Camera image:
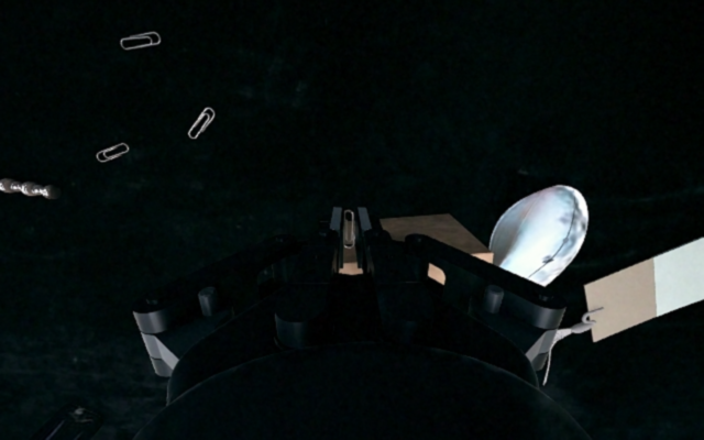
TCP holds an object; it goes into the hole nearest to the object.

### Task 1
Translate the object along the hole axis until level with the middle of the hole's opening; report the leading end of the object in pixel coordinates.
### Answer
(348, 249)
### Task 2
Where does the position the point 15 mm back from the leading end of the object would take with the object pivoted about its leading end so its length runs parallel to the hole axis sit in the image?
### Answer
(346, 227)
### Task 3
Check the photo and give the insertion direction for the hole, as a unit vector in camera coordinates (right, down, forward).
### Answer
[0.08, 0.94, 0.34]
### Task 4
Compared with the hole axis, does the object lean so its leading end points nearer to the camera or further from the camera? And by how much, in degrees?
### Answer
12° further
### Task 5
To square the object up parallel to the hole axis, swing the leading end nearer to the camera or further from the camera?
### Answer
nearer
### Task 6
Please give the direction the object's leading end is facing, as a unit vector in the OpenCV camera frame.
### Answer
[-0.04, 0.85, 0.52]
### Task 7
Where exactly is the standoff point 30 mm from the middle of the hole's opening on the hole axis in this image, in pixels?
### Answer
(345, 204)
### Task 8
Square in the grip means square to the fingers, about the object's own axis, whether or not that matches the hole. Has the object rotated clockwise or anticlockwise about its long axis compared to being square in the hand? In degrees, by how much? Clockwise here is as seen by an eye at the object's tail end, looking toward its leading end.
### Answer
Hard to tell from this view: somewhere between 17° clockwise and 23° anticlockwise. A closer look or another angle would help.
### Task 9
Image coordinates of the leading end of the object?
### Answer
(348, 248)
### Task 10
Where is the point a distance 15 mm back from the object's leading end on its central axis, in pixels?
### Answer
(349, 229)
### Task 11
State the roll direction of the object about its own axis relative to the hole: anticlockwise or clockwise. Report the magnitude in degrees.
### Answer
Can't tell exactly from this view: probably between 16° clockwise and 25° anticlockwise. I'd look again from closer, or from another side.
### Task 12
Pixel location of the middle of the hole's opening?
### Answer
(349, 245)
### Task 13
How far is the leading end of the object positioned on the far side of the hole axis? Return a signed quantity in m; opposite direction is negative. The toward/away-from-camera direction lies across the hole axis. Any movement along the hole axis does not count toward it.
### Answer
-0.0073
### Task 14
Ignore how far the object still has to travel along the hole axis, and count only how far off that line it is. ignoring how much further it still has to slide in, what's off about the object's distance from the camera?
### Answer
it's too close
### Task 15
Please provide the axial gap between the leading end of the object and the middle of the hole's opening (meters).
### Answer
0.0014
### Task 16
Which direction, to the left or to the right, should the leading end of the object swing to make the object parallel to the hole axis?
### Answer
right
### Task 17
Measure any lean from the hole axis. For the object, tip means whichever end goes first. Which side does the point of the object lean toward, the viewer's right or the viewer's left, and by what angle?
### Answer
The viewer's left, 6°
